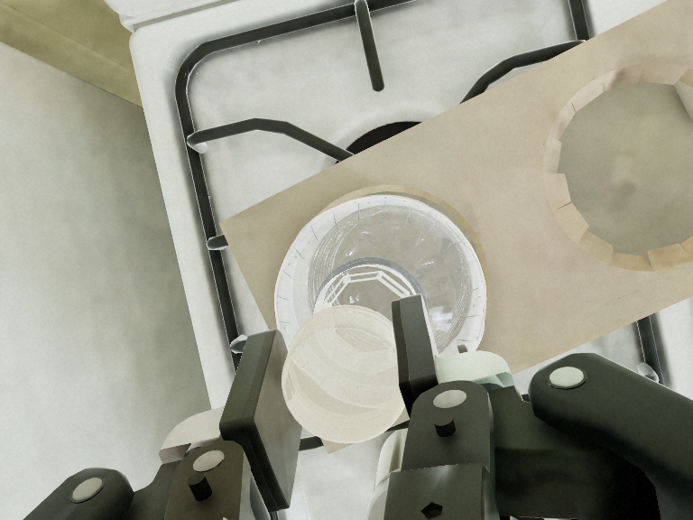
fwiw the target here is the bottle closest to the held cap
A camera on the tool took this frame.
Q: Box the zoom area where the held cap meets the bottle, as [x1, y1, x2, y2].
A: [130, 190, 460, 520]
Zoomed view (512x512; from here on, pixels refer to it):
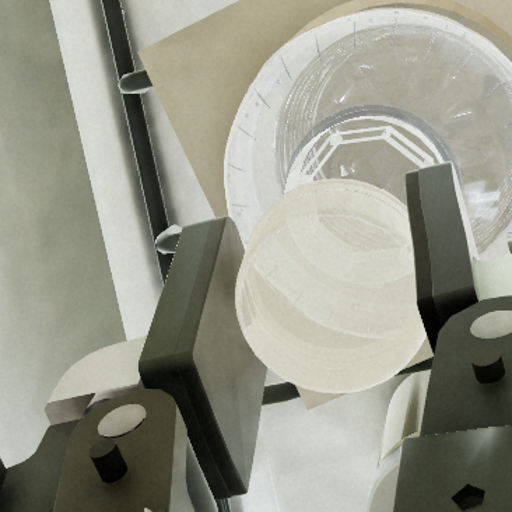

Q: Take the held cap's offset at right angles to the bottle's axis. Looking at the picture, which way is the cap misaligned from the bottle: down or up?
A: Down

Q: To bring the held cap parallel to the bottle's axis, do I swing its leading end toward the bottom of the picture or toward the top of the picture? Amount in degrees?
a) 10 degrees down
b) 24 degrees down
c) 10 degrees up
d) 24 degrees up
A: a

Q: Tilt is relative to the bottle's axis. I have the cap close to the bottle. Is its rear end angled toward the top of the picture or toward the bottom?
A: Bottom

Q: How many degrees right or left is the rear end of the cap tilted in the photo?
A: 3° right.

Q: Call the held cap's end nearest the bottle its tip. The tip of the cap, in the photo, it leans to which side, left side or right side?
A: left

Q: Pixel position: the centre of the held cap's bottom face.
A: [338, 269]

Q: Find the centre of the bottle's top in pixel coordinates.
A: [367, 201]

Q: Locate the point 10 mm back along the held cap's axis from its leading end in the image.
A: [334, 295]

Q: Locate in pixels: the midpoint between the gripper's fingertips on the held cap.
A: [336, 246]

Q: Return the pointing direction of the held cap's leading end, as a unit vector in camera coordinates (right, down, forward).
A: [0.06, -0.21, 0.98]

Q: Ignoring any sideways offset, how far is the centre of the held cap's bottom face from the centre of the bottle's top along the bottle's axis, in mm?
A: Unclear when looking along the axis: probably 0 to 16 mm. A look from the side would help.

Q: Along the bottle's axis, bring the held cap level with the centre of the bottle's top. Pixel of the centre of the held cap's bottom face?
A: [341, 264]

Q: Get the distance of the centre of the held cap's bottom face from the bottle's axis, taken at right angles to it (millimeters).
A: 10.3

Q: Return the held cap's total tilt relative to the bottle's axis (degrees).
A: 11
